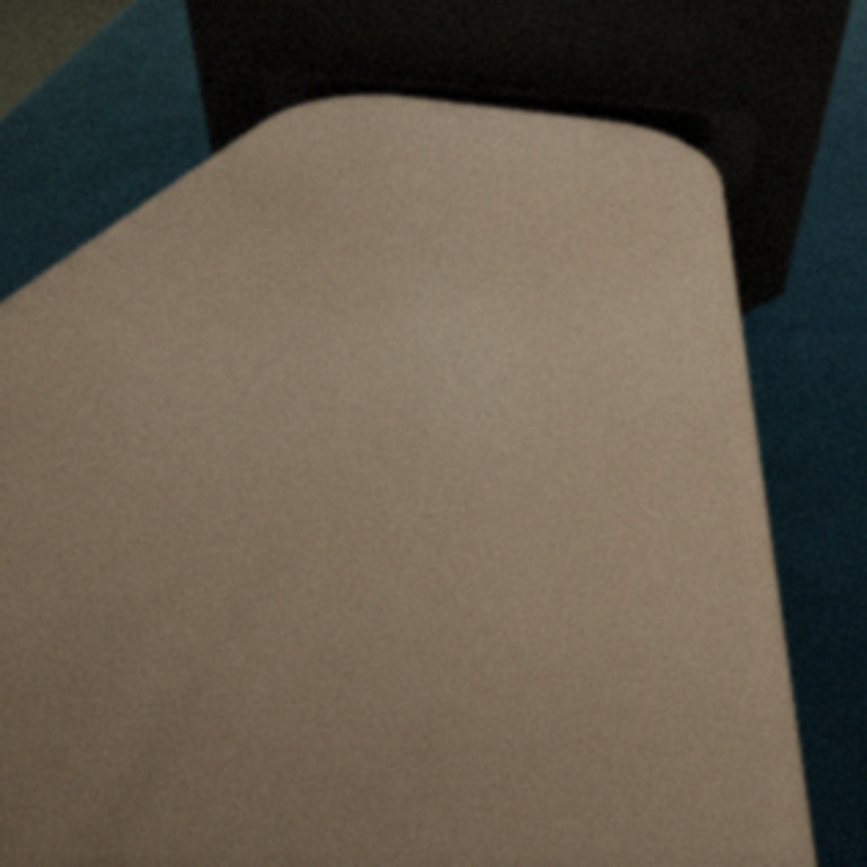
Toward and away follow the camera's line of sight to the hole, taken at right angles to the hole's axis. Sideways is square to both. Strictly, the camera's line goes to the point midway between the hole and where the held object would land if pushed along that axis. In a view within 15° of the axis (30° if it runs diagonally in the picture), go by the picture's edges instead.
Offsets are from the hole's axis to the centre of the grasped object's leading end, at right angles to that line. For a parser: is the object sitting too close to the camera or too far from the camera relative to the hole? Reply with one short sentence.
It is too close to the camera.
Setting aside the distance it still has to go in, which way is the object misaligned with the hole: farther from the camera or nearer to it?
Nearer
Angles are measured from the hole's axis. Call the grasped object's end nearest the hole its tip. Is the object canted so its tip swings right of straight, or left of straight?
Right
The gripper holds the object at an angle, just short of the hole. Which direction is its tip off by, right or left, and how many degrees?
Right, 4 degrees
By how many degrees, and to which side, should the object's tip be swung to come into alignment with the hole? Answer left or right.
4 degrees, left
